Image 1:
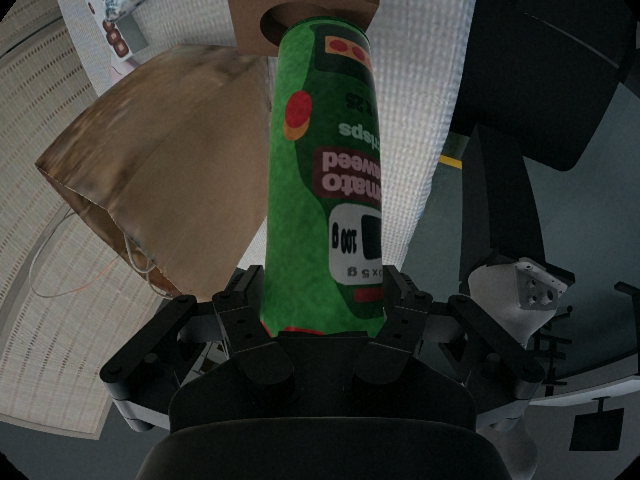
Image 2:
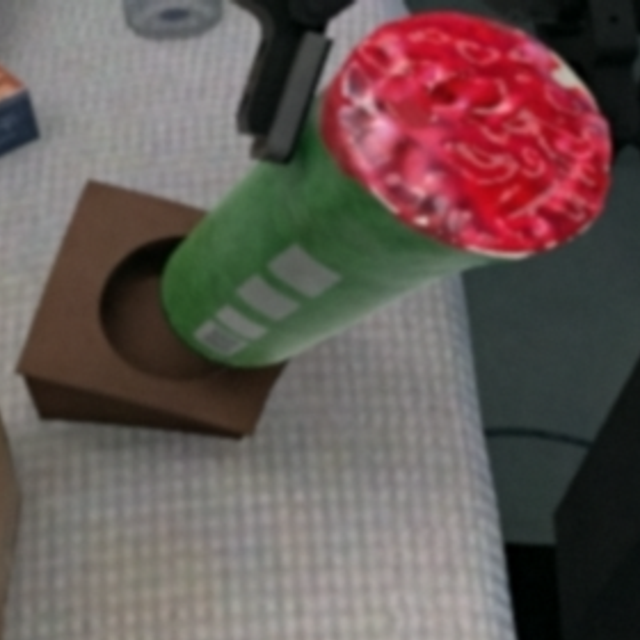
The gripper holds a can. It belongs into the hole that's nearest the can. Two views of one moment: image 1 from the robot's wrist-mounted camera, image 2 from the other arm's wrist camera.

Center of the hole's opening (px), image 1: (302, 30)
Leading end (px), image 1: (324, 48)
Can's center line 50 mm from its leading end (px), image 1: (324, 97)
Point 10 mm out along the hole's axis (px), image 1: (300, 38)
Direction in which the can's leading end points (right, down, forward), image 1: [0.01, -0.99, 0.11]
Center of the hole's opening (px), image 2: (182, 307)
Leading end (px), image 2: (241, 296)
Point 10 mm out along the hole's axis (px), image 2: (183, 305)
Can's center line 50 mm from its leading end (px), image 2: (278, 267)
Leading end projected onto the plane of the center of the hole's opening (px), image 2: (235, 301)
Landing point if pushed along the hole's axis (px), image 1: (328, 27)

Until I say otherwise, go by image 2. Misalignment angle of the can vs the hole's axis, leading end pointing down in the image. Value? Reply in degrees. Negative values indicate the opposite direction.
+7

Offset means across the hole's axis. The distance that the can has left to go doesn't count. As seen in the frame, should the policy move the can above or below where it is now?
Below

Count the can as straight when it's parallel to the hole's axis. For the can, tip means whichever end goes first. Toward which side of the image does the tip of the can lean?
Left

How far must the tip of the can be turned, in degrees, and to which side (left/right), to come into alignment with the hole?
8 degrees, right

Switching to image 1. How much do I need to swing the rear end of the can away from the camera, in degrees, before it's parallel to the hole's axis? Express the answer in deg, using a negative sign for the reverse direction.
+10
